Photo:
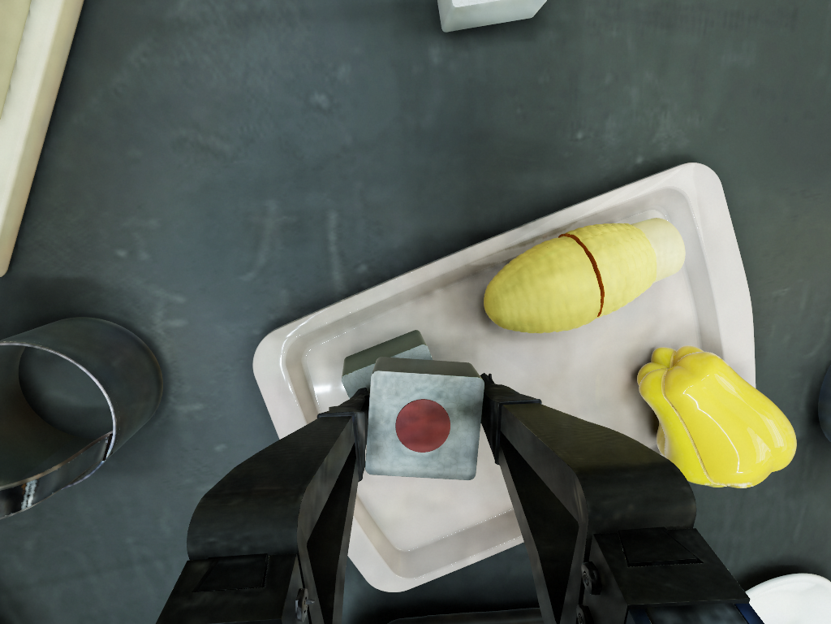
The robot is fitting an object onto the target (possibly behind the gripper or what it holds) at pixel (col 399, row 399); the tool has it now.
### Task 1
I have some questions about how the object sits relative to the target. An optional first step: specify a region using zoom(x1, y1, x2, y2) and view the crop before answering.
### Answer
zoom(260, 280, 550, 570)
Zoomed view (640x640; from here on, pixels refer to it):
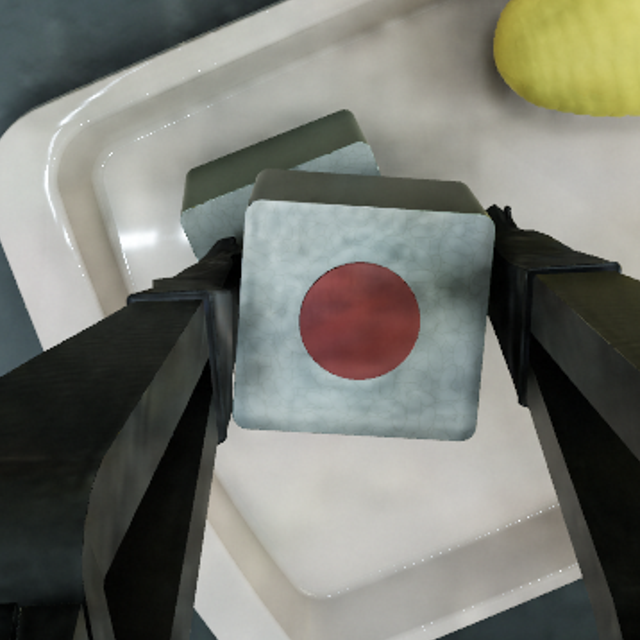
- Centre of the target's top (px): (307, 262)
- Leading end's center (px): (356, 273)
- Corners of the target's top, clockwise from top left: (174, 214), (368, 138), (431, 306), (249, 379)
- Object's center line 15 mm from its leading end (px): (360, 306)
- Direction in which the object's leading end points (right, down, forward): [-0.03, -0.11, 0.99]
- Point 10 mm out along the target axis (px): (312, 288)
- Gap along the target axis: 8 mm
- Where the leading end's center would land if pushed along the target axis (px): (350, 254)

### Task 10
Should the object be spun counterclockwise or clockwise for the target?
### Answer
Counterclockwise

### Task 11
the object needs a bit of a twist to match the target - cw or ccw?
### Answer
ccw

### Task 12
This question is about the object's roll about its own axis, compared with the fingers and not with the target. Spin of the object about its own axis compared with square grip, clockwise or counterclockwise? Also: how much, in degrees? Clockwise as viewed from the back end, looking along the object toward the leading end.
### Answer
7 degrees clockwise

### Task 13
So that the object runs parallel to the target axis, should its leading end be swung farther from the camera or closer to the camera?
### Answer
Closer

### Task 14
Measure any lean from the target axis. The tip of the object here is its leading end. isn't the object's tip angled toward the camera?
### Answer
no

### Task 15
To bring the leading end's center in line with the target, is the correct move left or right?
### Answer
Left

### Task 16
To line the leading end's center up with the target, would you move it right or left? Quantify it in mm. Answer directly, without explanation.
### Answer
8 mm left
